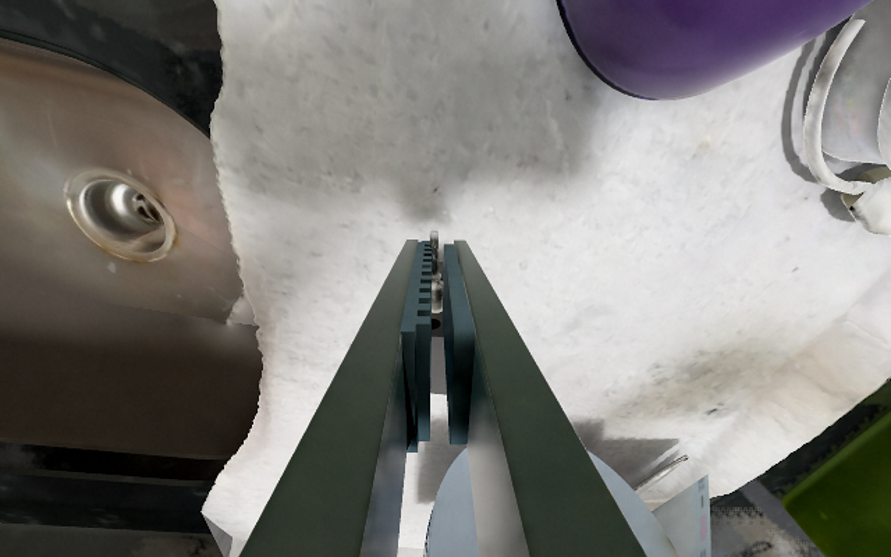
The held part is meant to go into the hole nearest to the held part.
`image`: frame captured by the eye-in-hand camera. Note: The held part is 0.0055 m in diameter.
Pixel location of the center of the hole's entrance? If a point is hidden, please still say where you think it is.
(431, 324)
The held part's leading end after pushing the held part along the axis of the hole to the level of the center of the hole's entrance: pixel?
(437, 336)
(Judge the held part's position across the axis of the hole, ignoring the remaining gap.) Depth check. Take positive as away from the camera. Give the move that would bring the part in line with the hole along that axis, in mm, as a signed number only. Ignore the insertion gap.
+7.0
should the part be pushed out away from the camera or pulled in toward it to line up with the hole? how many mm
pushed out away from the camera, 7.0 mm
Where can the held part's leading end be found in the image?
(435, 308)
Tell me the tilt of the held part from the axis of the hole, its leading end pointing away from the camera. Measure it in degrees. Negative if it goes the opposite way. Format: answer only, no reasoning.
10
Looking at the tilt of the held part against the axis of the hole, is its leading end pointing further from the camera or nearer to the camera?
further
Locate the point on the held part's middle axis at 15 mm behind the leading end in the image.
(434, 269)
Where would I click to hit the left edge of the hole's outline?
(422, 324)
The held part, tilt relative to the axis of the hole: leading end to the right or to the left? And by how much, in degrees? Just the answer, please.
1° left
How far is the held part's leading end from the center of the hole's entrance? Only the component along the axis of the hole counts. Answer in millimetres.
10.9 mm
